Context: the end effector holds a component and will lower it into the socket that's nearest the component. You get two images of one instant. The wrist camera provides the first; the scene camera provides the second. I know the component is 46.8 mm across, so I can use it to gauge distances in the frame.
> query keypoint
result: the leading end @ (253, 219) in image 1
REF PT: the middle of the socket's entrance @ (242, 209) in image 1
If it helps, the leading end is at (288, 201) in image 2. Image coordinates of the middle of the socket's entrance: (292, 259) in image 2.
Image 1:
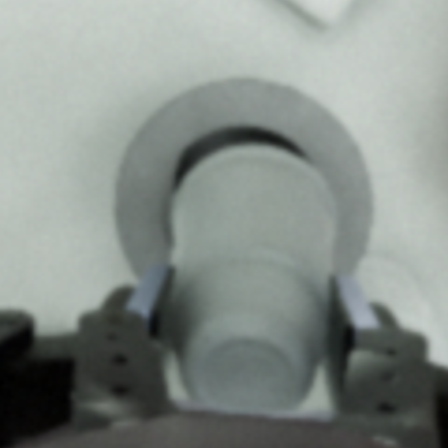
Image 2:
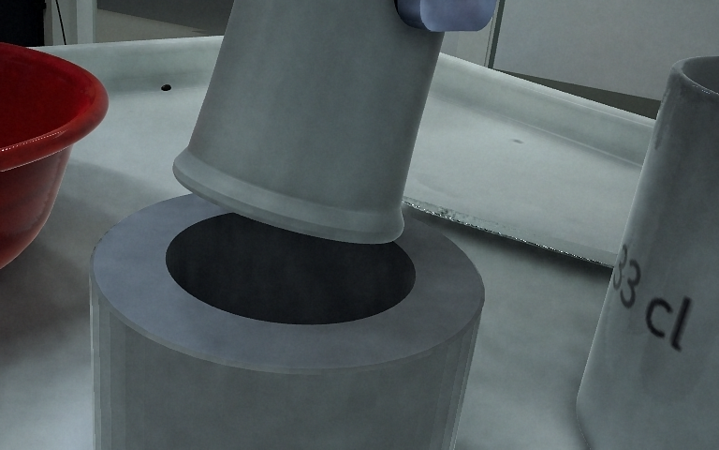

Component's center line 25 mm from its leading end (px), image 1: (251, 262)
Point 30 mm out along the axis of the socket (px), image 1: (239, 230)
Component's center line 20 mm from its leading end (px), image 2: (316, 104)
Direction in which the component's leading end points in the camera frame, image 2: [-0.29, 0.93, 0.21]
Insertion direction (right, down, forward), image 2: [-0.11, 0.91, 0.40]
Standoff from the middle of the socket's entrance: 11 mm
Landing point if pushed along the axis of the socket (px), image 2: (284, 251)
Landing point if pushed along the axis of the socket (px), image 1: (253, 212)
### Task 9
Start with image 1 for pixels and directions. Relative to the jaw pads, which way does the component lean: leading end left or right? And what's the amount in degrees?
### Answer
0°
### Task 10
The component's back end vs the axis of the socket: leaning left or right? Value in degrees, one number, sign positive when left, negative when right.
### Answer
1
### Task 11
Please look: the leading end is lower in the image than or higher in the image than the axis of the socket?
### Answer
Lower
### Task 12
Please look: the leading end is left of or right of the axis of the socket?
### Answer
Right
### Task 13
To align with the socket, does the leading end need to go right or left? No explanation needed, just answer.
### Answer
Left
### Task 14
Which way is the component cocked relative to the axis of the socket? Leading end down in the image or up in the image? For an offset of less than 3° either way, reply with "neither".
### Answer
Up
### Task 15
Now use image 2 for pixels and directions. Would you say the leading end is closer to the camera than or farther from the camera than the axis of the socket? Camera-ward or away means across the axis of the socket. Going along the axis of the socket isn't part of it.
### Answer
Farther
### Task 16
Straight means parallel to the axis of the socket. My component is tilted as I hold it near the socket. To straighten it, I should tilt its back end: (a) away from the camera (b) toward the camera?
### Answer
b
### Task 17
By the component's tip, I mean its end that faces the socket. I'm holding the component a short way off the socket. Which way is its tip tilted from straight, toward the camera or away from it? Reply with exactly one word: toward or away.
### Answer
toward
